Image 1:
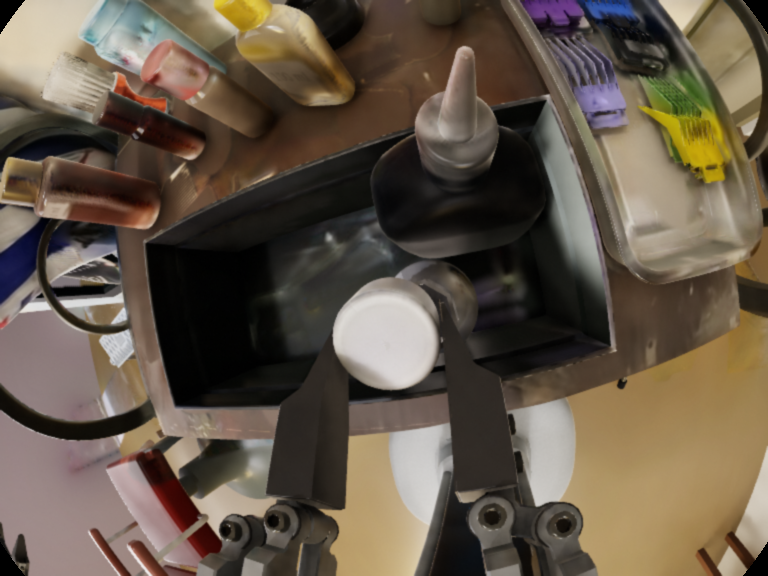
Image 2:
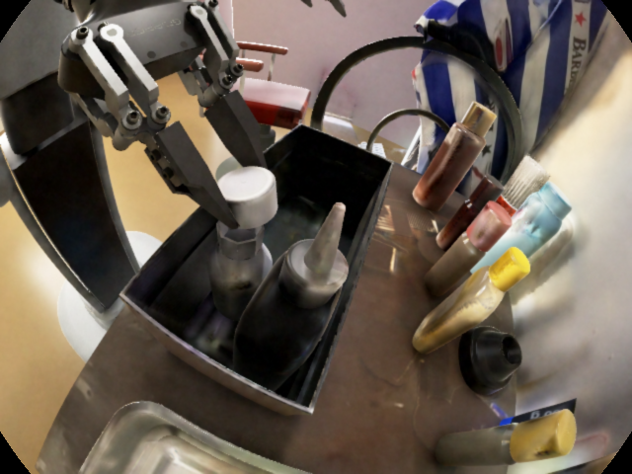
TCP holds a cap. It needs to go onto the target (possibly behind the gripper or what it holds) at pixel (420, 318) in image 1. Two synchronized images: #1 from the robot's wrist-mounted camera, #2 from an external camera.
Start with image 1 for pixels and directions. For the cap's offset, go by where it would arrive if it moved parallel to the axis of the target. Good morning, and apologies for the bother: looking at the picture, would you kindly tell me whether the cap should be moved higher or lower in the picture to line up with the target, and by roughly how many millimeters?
Higher, by 1.0 mm
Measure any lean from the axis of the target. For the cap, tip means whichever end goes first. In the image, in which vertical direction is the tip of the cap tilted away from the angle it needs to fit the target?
Up
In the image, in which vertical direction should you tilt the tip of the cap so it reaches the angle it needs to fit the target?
Down
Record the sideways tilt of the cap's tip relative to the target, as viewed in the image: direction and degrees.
Left, 7°
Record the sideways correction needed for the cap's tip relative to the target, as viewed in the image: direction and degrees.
Right, 7°
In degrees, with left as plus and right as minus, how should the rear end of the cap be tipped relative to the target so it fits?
+7°
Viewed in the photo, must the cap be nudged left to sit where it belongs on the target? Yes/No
No
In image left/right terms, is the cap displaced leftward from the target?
Yes
